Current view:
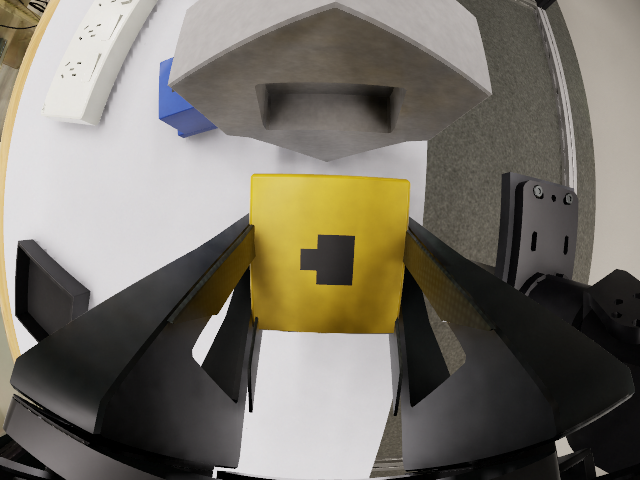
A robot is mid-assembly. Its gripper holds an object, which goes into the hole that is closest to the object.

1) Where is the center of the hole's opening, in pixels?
(329,111)

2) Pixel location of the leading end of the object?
(329,178)

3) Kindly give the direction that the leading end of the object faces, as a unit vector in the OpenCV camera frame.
[0.03, -0.99, -0.16]

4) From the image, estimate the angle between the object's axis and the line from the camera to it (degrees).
87 degrees

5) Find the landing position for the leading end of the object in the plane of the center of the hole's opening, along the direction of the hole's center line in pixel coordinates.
(330,108)

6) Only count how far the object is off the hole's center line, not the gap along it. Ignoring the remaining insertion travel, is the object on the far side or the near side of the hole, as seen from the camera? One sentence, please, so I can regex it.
It is on the near side.

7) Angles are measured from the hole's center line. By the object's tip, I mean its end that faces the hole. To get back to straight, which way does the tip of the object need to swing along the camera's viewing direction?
Away from the camera

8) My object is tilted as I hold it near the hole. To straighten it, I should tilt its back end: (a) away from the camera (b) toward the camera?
b

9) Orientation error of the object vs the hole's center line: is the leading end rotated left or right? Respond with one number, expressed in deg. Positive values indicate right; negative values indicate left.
1

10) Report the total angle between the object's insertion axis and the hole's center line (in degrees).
5 degrees
